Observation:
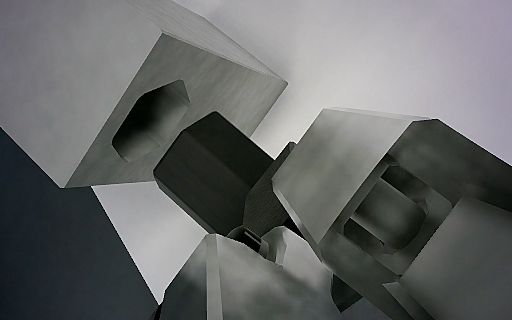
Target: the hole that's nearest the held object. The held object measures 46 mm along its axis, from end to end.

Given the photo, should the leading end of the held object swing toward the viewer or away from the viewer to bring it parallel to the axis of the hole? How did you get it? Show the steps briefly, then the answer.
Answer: Leading end at (185, 147)
10 mm back along its center line: (218, 176)
If it were straight, that would be at (216, 176)
The difference has a component of 1.8 px away from the viewer
At about 1.47 px/mm, that's 1.8 / 1.47 = 1.2 mm
Its back end leans asin(1.2 / 10) = 7° that way, so its leading end points toward the viewer
Final answer: Away
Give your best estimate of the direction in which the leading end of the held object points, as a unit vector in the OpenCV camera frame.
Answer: [-0.75, -0.64, 0.17]
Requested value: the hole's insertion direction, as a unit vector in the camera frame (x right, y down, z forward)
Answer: [-0.73, -0.62, 0.29]
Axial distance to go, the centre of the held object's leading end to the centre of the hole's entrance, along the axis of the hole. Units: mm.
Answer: 10.1 mm
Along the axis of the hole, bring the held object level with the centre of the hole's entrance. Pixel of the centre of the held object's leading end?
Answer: (154, 120)
